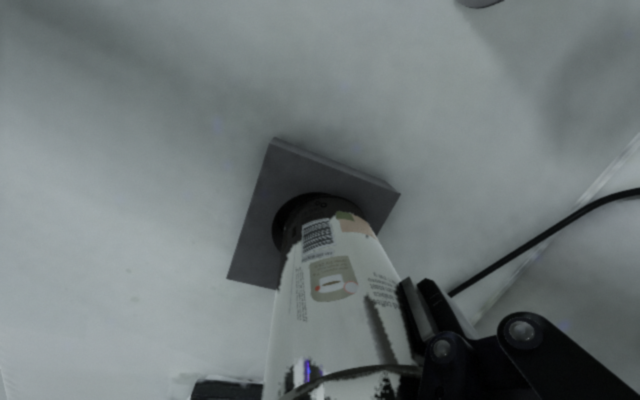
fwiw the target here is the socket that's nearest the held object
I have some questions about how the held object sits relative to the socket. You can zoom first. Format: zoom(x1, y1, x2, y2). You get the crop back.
zoom(200, 80, 520, 400)
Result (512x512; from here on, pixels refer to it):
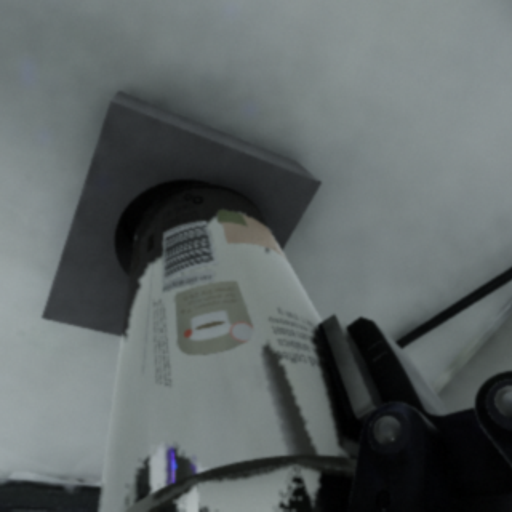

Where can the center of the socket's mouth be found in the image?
(183, 243)

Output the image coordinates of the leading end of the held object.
(201, 246)

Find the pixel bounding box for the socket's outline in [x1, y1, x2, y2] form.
[114, 179, 250, 297]

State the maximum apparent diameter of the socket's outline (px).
137 px

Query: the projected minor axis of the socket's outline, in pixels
117 px

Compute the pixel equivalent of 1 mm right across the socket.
1.8

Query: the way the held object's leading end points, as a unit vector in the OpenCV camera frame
[-0.08, -0.40, 0.91]

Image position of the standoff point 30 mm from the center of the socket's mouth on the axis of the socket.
(188, 277)

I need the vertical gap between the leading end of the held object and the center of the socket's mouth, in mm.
1.5 mm

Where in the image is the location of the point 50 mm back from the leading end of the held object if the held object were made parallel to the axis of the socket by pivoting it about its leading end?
(216, 312)

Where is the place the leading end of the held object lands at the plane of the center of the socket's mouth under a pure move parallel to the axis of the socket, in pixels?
(201, 244)

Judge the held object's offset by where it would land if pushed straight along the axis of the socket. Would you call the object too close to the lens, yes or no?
No

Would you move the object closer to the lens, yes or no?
Yes

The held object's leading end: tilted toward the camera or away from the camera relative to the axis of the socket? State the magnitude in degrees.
0 degrees

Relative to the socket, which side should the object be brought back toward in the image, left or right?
Left

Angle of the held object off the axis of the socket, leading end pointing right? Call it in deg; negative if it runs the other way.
1

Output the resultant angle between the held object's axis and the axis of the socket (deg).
1 degree
